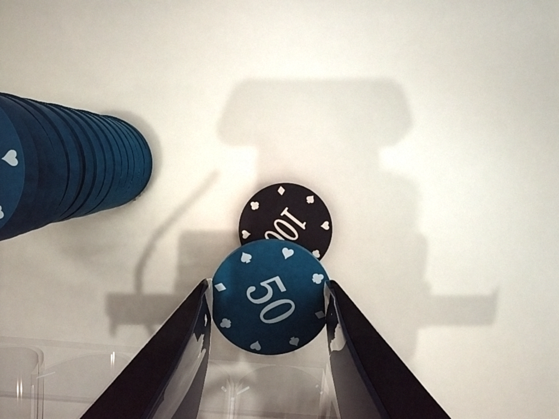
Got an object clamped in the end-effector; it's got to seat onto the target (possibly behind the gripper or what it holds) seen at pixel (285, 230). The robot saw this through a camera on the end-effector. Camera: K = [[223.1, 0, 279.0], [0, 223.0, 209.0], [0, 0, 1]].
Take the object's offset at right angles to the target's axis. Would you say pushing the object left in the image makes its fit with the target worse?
Yes
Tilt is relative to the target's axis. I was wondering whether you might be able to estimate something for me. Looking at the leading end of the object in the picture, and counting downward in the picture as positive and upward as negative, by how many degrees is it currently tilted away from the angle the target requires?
-6°
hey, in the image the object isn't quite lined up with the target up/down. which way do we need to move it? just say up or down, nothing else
up
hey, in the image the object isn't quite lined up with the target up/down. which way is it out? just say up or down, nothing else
down
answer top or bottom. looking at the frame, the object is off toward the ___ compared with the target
bottom
